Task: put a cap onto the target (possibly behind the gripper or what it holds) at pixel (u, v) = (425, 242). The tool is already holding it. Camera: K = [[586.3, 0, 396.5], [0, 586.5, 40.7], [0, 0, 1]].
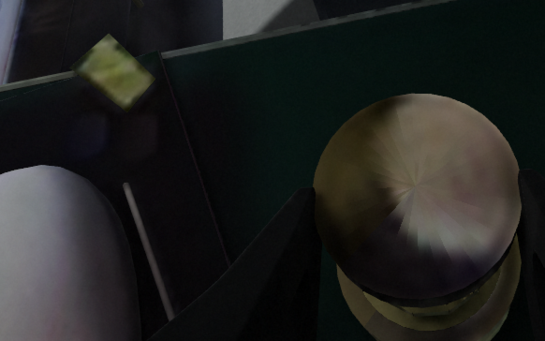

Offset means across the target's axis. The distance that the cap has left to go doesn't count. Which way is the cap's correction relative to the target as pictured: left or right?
Left
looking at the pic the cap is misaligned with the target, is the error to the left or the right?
to the right
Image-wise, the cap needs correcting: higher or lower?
Higher
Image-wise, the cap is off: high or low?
Low
